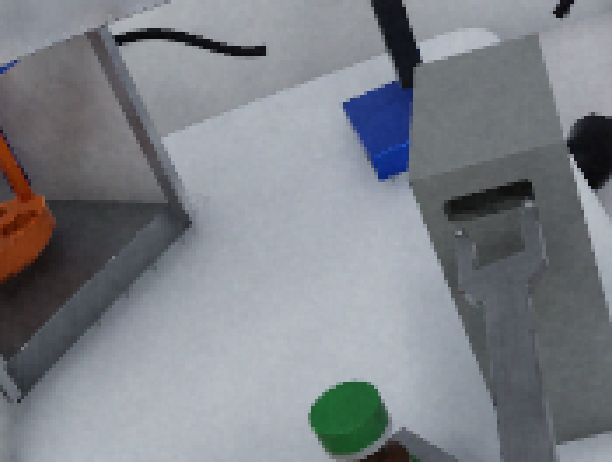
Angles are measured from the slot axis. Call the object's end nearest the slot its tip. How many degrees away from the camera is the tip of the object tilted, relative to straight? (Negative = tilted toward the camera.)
-5.2°

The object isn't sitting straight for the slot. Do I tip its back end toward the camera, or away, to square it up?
Toward

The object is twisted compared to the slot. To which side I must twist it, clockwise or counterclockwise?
Clockwise

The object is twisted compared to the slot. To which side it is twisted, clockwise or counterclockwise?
Counterclockwise

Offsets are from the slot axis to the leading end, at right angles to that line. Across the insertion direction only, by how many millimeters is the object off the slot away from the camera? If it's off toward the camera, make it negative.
-2 mm
